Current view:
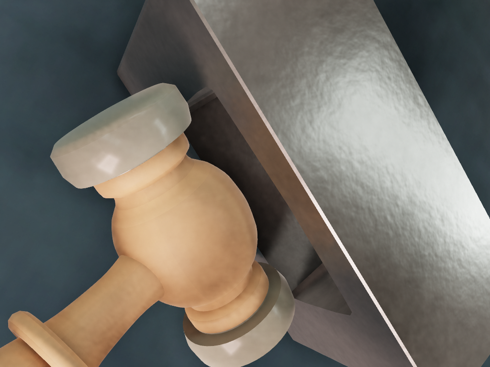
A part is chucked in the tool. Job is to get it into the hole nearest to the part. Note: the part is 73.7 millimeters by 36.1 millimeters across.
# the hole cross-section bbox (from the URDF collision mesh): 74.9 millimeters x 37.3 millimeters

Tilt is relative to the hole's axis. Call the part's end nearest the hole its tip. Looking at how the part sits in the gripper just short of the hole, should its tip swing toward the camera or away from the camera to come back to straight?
Its tip should swing 12° toward the camera.
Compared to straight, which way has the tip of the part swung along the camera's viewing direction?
Away from the camera
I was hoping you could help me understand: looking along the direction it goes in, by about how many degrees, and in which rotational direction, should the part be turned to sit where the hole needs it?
14° counterclockwise
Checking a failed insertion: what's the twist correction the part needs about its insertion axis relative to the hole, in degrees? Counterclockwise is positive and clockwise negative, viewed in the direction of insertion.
14°
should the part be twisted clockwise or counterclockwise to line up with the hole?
counterclockwise
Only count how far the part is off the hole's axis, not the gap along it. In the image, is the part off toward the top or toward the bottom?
Top
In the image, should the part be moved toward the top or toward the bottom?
Bottom
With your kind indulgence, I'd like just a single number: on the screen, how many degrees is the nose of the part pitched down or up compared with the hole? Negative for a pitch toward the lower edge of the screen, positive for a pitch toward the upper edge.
+8°
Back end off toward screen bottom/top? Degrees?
Toward screen bottom, 8°
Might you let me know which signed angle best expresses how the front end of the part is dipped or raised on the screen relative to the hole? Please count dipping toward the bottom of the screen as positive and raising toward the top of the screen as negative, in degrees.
-8°
